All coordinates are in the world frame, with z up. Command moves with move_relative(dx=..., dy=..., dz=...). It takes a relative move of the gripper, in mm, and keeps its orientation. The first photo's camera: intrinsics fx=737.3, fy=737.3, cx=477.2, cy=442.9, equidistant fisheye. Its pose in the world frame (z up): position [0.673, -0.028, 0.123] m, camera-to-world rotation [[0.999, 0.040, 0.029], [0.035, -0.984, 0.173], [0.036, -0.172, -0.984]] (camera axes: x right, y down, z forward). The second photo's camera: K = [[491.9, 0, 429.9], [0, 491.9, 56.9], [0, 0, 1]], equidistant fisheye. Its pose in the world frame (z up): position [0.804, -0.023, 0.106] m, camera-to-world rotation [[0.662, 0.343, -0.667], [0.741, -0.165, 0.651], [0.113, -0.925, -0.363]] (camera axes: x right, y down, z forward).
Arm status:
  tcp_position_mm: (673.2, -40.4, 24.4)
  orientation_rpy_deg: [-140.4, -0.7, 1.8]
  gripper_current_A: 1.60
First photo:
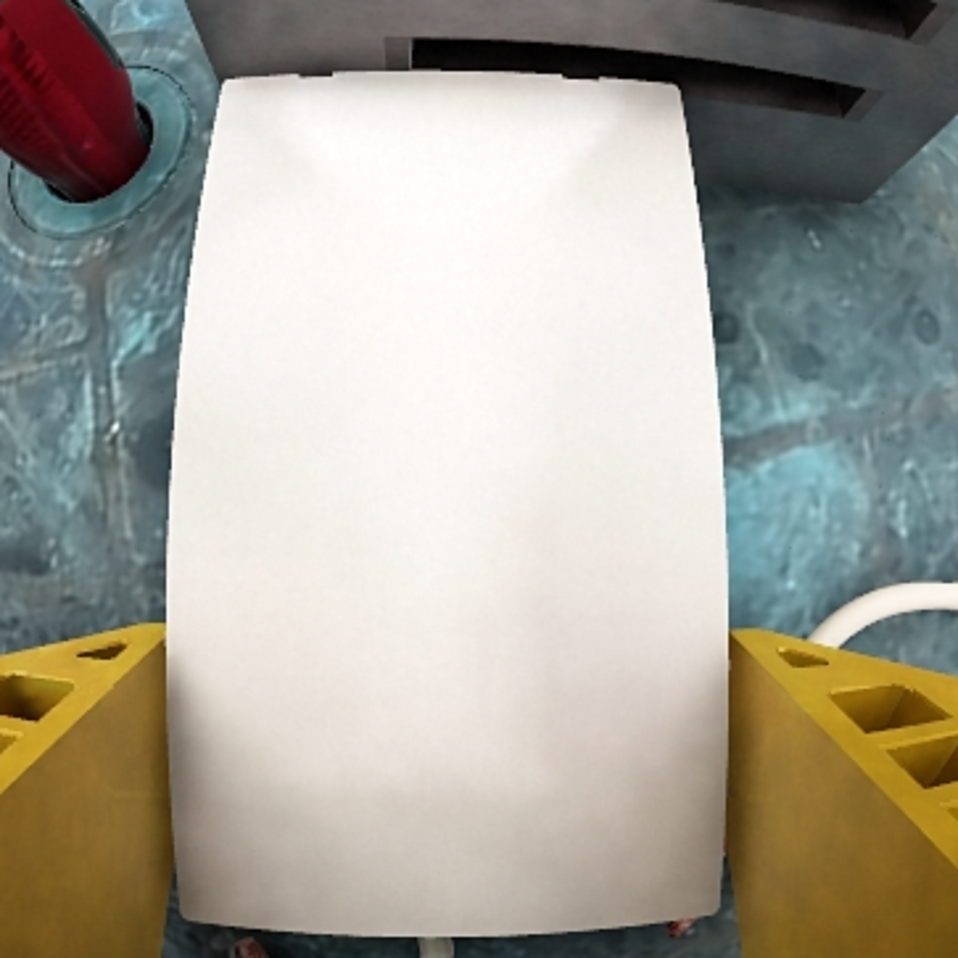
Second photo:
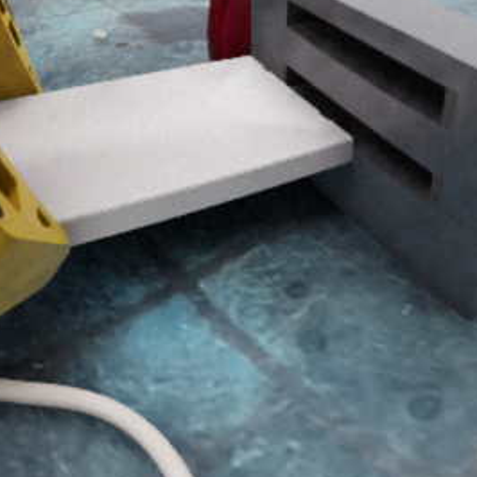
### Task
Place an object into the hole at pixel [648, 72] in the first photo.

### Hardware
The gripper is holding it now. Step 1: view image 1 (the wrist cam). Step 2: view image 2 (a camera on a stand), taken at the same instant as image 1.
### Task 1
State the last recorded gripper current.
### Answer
1.60 A

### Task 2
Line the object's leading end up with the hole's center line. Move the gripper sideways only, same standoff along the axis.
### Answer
move_relative(dx=30.5, dy=0.8, dz=5.7)
